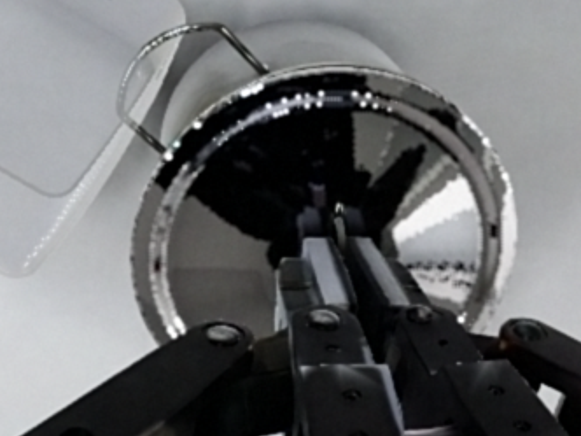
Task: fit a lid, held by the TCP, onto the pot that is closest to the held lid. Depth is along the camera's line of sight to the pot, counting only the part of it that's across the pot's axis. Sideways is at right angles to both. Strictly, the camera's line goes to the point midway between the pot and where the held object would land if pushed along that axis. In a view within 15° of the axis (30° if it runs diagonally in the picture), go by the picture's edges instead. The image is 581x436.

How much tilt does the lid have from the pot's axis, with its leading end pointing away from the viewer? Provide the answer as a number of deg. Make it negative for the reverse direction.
+4
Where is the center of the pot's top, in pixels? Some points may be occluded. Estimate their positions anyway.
(326, 248)
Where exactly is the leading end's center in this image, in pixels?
(329, 262)
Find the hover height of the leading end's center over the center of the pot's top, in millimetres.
6 mm
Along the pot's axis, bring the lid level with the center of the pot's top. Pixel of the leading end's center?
(325, 250)
